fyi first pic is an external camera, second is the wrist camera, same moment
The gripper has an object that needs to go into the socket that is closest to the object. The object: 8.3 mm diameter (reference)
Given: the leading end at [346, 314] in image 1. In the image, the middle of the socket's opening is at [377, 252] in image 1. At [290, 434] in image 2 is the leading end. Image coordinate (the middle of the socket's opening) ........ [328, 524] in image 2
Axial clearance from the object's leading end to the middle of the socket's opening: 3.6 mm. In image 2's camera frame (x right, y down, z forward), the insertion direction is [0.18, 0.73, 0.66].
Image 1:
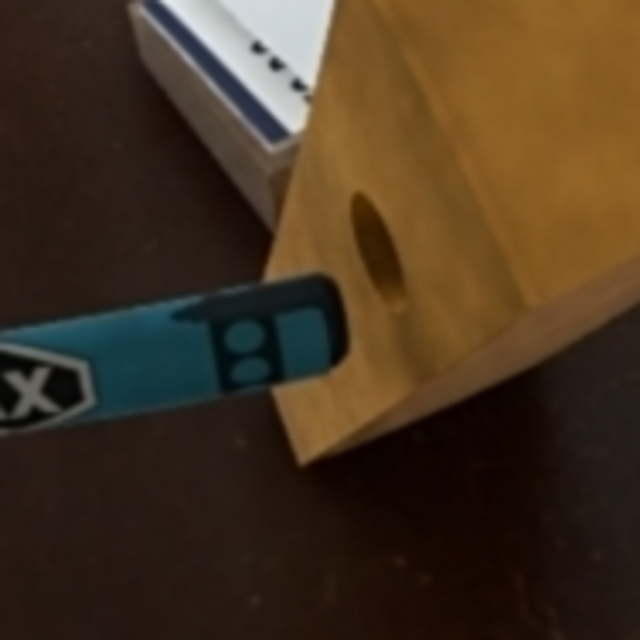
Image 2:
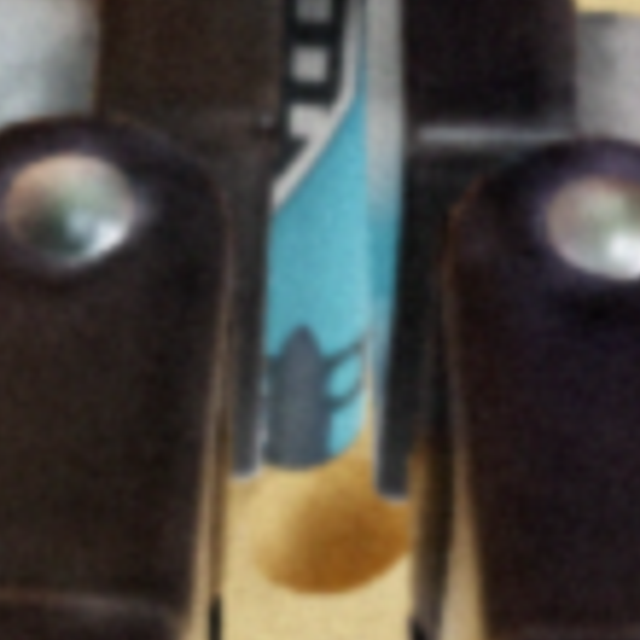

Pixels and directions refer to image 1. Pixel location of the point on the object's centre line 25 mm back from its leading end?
[36, 375]
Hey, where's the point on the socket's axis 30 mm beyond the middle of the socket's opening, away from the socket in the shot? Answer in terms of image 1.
[9, 385]
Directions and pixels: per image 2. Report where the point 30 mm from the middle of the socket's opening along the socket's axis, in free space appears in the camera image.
[244, 142]
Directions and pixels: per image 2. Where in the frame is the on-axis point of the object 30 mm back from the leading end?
[313, 49]
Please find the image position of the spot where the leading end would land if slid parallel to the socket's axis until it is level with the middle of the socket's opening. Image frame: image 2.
[300, 476]
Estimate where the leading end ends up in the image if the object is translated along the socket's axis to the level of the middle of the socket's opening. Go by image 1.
[388, 297]
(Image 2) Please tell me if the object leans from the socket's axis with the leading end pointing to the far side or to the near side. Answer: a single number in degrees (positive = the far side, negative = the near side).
3
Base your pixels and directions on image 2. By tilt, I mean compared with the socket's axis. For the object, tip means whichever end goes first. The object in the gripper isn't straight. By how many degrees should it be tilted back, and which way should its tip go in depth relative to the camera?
3°, tip toward the camera
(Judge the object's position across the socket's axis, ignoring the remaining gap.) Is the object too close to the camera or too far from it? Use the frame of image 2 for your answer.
Too far
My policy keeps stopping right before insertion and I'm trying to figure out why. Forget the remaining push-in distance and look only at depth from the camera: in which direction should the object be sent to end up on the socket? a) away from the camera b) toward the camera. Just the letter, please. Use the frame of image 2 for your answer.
b
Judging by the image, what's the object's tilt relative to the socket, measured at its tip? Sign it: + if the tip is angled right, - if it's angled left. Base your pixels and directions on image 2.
-10°
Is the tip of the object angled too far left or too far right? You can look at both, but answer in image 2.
Too far left
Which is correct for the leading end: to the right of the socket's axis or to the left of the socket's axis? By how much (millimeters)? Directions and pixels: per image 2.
left, 1.0 mm
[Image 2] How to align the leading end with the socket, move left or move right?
right
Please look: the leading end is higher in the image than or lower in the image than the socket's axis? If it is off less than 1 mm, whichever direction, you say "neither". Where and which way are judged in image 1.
lower
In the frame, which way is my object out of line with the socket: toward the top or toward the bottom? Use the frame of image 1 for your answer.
bottom
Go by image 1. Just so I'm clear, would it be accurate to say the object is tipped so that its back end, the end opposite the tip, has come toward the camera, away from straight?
No
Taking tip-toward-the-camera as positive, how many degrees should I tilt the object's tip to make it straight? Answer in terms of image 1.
-6 degrees
